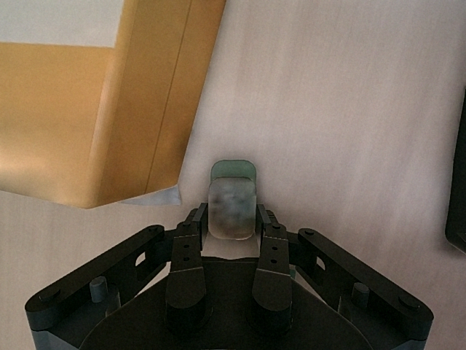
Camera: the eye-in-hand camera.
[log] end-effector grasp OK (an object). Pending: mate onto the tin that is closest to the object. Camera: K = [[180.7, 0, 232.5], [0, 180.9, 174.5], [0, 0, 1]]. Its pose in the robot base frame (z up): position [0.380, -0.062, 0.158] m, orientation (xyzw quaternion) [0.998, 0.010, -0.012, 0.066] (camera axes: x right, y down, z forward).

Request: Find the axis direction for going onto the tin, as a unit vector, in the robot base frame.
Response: [0.00, 0.00, -1.00]
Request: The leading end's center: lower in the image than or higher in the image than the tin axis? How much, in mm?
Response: 12.7 mm lower
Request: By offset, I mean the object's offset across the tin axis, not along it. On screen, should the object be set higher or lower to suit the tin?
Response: higher
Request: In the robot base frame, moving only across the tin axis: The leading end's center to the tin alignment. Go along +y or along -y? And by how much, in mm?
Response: 12.8 mm +y
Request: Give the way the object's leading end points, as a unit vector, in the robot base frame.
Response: [-0.02, 0.00, -1.00]
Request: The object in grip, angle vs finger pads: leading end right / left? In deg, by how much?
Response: Can't tell exactly from this view: probably between 23° left and 27° right. I'd look again from closer, or from another side.
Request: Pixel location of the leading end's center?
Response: (231, 207)
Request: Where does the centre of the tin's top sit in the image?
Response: (232, 191)
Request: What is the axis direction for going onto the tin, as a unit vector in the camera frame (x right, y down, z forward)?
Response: [0.03, -0.13, 0.99]
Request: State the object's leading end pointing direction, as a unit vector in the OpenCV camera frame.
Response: [0.01, -0.13, 0.99]
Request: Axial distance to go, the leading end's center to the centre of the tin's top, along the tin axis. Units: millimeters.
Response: Hard to tell from nearly end-on: probably 0 to 14 mm. A side view would help.
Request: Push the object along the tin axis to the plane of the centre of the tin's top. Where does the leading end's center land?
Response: (232, 205)
